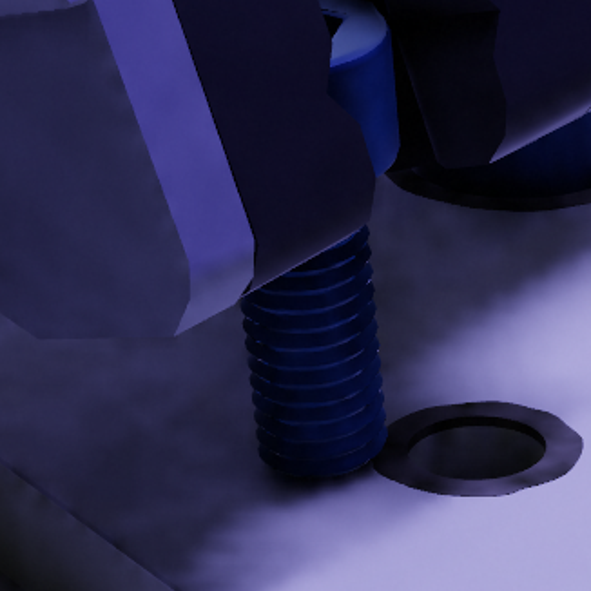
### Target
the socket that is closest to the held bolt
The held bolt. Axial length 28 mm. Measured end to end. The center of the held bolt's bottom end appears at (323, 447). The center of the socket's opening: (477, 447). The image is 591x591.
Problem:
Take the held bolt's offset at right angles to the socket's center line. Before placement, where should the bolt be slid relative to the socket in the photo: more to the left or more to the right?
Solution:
It should be slid more to the right.
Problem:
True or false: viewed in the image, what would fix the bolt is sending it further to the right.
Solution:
True
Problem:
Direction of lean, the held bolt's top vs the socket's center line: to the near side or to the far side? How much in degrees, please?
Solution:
3.4° to the near side
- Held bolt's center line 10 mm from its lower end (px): (308, 307)
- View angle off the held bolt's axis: 59.1°
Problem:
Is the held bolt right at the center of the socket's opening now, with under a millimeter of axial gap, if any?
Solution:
Yes
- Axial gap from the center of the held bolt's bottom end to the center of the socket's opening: 0.6 mm
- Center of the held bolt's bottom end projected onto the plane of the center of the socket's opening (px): (324, 456)
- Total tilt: 3.8°
